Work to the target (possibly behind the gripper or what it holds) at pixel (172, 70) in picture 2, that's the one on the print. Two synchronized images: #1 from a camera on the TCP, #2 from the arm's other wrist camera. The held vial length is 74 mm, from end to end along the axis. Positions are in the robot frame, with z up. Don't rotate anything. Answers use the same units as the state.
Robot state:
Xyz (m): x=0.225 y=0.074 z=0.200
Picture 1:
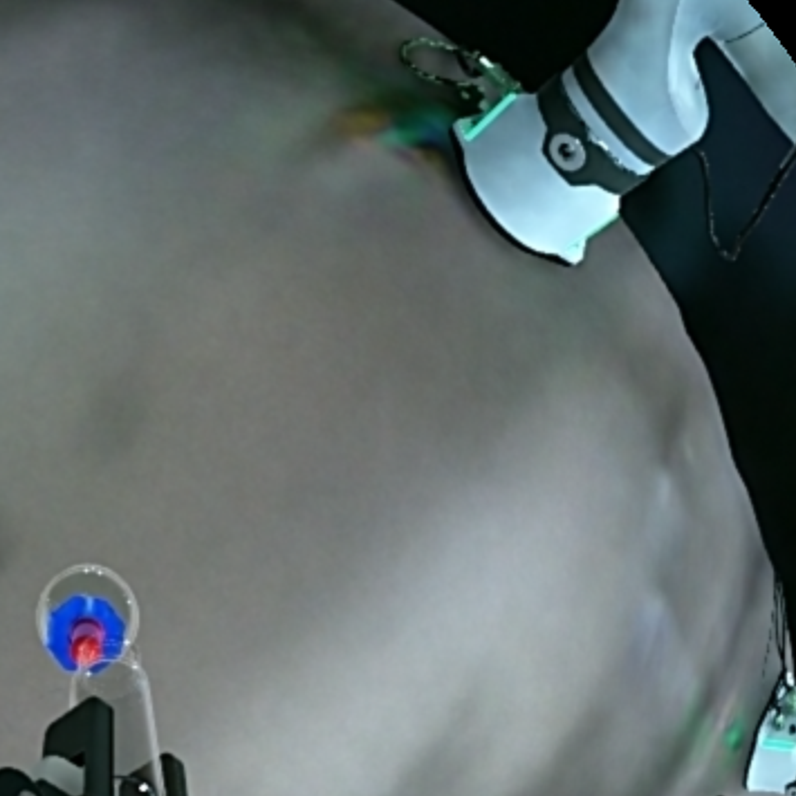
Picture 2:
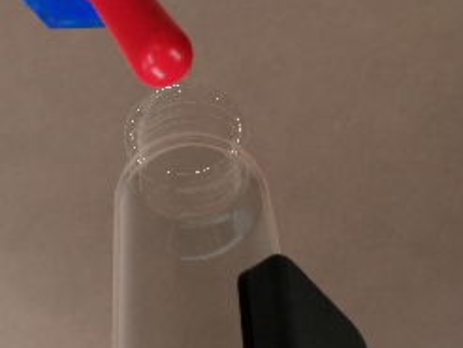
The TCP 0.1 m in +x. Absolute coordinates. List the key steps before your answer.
Now at x=0.225 y=0.074 z=0.200
Move by x=0.100 y=0.000 z=0.000
x: 0.225 + 0.100 = 0.325
y: 0.074 + 0.000 = 0.074
z: 0.200 + 0.000 = 0.200
Answer: x=0.325 y=0.074 z=0.200
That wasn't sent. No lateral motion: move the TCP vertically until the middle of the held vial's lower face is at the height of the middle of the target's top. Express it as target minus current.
x=0.000 y=0.000 z=-0.007
